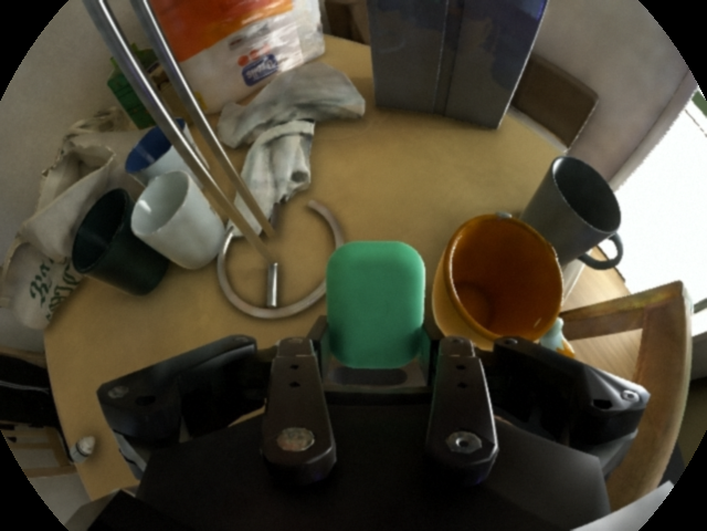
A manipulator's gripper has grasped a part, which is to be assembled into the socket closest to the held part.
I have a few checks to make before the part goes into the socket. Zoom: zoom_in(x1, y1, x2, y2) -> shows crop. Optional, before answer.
zoom_in(120, 150, 470, 500)
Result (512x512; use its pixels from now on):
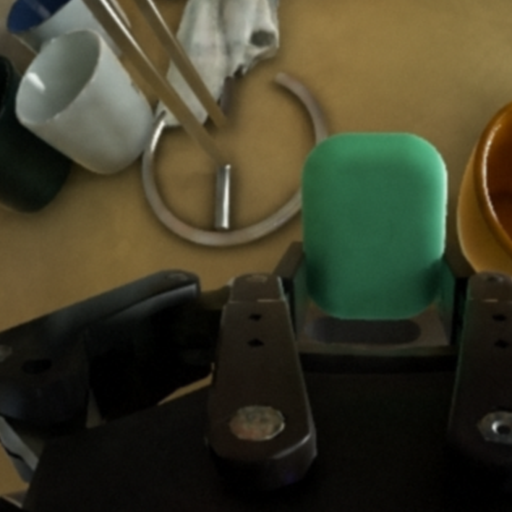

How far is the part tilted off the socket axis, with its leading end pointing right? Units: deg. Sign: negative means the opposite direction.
0

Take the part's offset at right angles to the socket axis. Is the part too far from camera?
No

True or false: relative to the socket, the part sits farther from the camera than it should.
False

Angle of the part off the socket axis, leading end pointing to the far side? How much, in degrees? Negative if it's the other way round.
3

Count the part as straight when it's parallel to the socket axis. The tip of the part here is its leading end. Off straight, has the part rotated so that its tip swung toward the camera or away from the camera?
Away from the camera

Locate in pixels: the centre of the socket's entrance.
(362, 329)

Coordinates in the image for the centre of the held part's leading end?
(372, 315)

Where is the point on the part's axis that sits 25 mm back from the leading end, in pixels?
(373, 245)

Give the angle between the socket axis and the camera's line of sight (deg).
63 degrees

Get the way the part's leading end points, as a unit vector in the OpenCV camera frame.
[0.01, 0.99, 0.11]

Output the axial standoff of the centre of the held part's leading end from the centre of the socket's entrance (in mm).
19 mm

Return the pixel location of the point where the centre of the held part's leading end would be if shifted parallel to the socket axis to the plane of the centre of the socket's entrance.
(370, 362)

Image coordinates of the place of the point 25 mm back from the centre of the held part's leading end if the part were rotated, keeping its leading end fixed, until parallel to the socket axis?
(373, 244)
